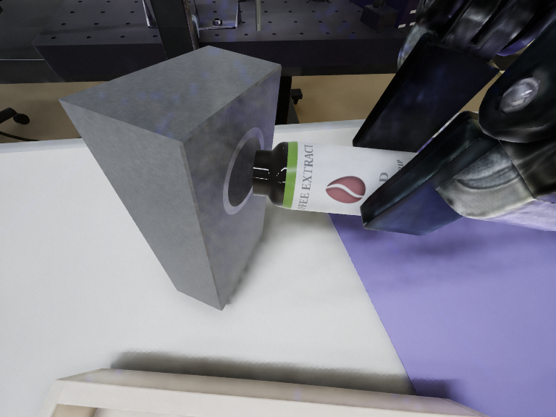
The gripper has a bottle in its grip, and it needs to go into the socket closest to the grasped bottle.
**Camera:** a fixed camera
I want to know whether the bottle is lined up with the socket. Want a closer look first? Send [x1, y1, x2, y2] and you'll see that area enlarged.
[180, 70, 400, 290]
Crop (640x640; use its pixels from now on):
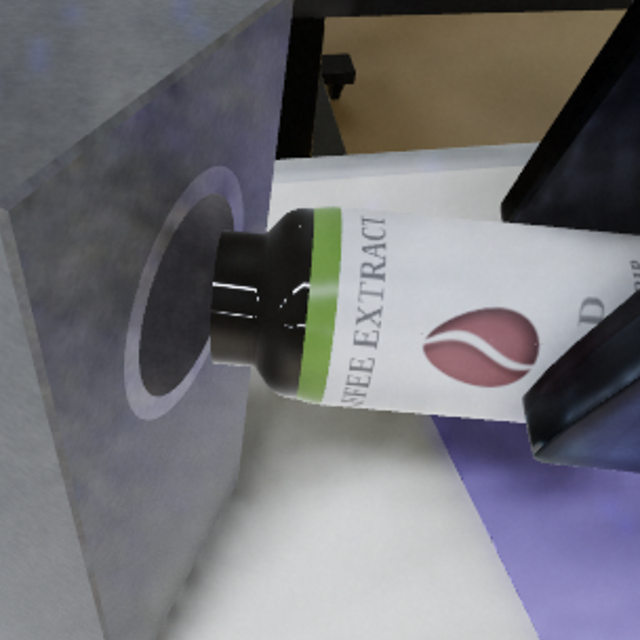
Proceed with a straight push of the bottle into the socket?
Not yet. Tilt the bottle's tail end 14° down in the image and 11° toward the camera, pivoting on its leading end. Move the bottle 1 mm down in the image and 2 mm away from the camera. Then push it straight in.
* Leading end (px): (218, 297)
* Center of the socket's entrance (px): (191, 298)
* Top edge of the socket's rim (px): (224, 197)
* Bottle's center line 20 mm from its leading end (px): (382, 312)
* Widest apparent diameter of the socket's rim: 212 px
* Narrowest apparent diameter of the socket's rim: 72 px
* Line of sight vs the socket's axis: 71°
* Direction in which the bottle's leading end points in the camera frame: [-1.00, -0.09, -0.02]
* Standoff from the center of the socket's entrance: 4 mm
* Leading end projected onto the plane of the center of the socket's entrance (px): (190, 287)
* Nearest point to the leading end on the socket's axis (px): (219, 308)
